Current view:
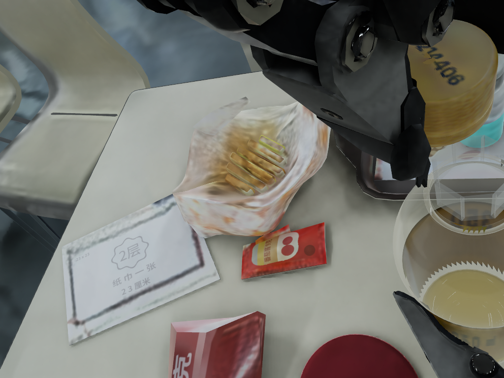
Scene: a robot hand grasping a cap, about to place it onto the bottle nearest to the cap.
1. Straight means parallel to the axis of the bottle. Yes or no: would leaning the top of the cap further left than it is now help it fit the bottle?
yes
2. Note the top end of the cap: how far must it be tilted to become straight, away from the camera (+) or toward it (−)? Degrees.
2°
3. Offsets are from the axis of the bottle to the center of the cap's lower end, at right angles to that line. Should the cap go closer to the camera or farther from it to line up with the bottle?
Closer
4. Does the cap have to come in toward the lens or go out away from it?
in
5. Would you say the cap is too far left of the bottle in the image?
Yes
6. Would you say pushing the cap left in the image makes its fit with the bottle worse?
Yes
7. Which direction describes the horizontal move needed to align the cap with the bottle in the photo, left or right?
Right
